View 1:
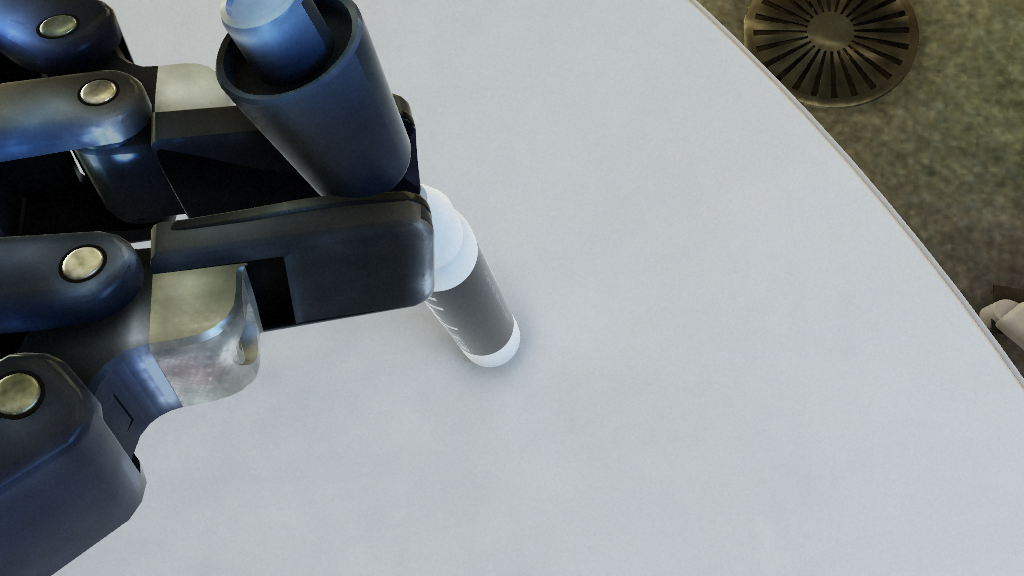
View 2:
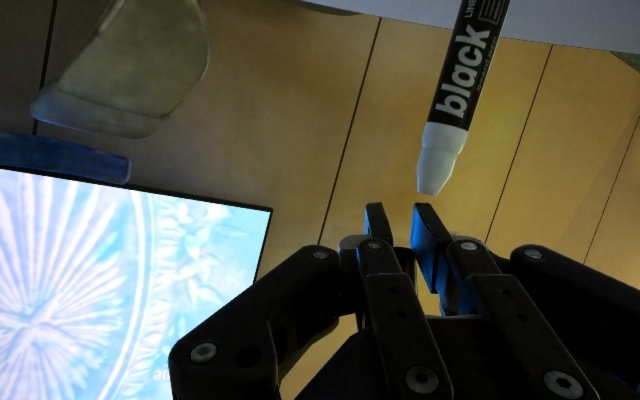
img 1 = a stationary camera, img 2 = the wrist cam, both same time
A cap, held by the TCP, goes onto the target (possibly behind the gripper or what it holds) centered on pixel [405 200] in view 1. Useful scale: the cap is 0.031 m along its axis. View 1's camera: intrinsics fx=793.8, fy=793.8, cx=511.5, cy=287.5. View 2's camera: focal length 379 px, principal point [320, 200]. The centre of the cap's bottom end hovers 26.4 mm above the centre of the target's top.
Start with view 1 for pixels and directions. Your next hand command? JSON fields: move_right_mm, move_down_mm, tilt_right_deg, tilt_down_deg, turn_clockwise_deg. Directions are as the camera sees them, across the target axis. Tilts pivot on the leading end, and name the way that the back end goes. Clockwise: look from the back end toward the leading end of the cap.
{"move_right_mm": -0.3, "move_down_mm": -5.2, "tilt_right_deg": 6, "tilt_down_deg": 13, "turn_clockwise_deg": 0}

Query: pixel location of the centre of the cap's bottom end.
[362, 163]

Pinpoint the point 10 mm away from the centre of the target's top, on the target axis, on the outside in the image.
[390, 177]

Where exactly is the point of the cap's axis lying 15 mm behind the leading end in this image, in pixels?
[317, 91]

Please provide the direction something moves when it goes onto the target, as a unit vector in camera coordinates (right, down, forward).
[0.11, 0.28, 0.95]

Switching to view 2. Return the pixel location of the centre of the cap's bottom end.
[397, 250]

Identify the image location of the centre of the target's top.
[426, 194]

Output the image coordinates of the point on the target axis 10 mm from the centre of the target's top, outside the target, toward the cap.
[419, 216]

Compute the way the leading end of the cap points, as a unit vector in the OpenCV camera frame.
[0.02, -1.00, -0.09]

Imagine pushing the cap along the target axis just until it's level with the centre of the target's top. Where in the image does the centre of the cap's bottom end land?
[415, 191]

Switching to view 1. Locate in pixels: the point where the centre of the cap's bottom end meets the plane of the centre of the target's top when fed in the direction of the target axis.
[405, 227]

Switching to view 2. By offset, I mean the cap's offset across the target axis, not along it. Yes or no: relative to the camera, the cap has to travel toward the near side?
No

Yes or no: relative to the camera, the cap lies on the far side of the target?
No

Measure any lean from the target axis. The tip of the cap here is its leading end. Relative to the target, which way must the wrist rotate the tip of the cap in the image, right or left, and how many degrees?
Right, 14 degrees

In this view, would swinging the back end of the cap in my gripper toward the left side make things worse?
No
